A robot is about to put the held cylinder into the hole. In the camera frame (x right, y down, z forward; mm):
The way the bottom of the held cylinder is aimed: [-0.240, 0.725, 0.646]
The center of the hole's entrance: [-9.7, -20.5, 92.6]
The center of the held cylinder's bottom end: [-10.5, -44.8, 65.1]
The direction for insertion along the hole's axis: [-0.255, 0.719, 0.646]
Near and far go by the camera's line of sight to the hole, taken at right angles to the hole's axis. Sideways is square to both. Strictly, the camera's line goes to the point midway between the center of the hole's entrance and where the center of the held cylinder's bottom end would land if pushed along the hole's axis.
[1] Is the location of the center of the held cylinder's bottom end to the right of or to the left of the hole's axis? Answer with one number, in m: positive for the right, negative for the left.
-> -0.0102

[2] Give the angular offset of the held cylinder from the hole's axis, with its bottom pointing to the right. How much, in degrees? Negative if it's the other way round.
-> 0.9

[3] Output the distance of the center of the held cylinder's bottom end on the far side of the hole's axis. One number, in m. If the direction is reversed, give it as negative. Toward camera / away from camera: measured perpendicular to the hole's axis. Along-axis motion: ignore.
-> -0.0040
